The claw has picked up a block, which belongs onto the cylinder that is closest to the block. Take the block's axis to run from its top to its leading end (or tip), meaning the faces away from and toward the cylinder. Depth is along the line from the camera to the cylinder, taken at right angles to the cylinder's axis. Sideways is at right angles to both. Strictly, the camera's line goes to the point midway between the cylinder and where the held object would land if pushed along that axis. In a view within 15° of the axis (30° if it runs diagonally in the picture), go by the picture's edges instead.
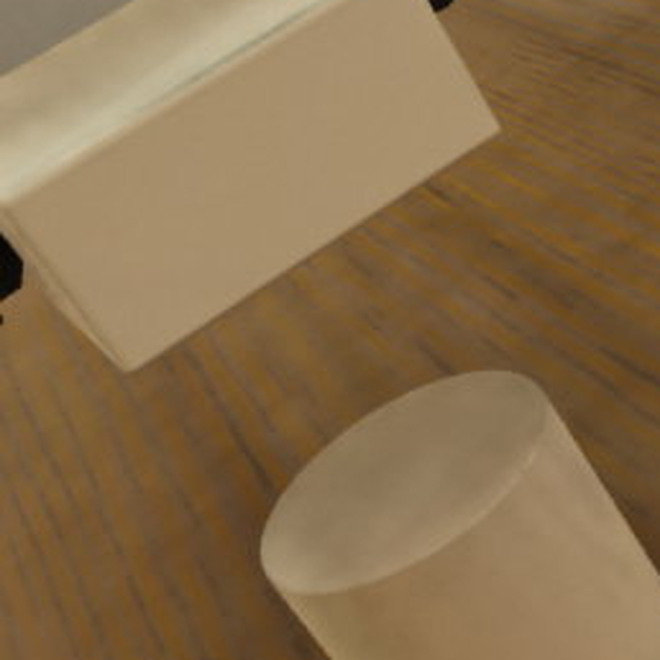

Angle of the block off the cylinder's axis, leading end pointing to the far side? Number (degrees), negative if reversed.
-5
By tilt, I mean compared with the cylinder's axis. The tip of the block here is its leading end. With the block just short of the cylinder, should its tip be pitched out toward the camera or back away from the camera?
Back away from the camera
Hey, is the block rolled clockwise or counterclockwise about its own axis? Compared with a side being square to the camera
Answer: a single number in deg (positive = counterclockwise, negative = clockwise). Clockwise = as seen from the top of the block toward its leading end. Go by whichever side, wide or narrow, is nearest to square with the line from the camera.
7
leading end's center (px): (222, 204)
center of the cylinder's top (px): (401, 473)
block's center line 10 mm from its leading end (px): (152, 100)
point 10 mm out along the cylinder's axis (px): (343, 389)
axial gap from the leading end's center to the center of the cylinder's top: 30.4 mm
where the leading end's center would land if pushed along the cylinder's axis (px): (409, 478)
